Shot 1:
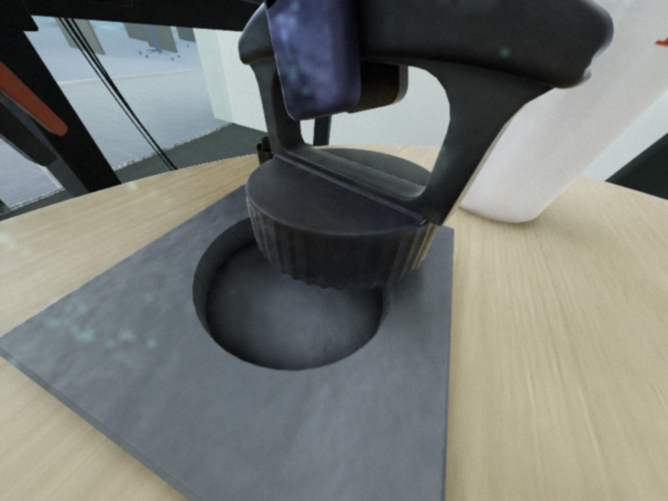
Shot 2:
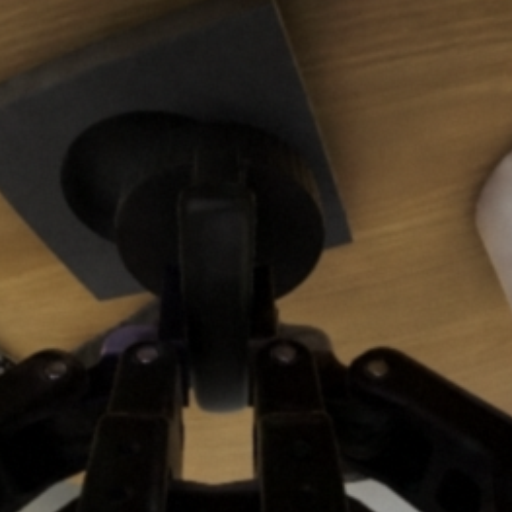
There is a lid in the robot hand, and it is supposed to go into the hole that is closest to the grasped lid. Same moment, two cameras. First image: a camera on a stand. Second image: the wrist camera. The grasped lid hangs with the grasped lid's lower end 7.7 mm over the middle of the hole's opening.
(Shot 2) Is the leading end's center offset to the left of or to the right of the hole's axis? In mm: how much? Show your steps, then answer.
Leading end at (219, 205), hole at (157, 192)
Gap along the axis ≈ 7.7 mm
Pushed straight in, it lands at (219, 189)
Its miss has a component of 61.8 px to the right
Scale that way ≈ 2.76 px/mm
Offset = 61.8 / 2.76 = 22.4 mm
Answer: Right, 22.4 mm
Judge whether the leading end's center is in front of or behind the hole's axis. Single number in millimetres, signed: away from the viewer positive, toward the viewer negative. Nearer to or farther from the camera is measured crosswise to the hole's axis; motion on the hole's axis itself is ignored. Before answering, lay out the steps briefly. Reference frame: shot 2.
Shot 2: leading end at (219, 205), hole at (157, 192)
Shot 1: leading end at (341, 225), hole at (300, 265)
Let g be the gap along the axis, d the offset away from shot 2's camera, and s the offset to the right in shot 2
s ≈ 22.4 mm
In shot 2 it looks 2.1 mm out along the axis: 0.71 g + 0.71 d - 0.06 s = 2.1
In shot 1 it looks 16.8 mm out along the axis: 0.63 g - 0.63 d + 0.45 s = 16.8
Solving: g = 7.8 mm, d = -2.9 mm
Answer: -2.9
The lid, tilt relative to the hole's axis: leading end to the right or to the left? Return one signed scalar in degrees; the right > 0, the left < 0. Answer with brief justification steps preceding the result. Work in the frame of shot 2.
Leading end at (219, 205)
50 mm back along its center line: (218, 315)
If it were straight, that would be at (220, 329)
The difference has a component of 3.8 px to the left
At about 3.55 px/mm, that's 3.8 / 3.55 = 1.1 mm
Its rear end leans asin(1.1 / 50) = 1° that way, so its leading end points to the right
Answer: 1
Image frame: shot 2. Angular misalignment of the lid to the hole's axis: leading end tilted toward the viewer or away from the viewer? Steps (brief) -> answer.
If it were straight, the lid would be seen about 46° from end-on
It's seen about 38° from end-on
Its rear end leans 46 - 38 = 8° toward the viewer, so its leading end points away from the viewer
Answer: Away
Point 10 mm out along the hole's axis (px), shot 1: (301, 247)
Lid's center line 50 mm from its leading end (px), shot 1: (351, 68)
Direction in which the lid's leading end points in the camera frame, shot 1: [-0.03, 0.74, 0.67]
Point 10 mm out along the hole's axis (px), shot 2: (154, 211)
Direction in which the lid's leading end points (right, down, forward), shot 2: [-0.01, -0.50, 0.86]
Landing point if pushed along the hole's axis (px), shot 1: (339, 238)
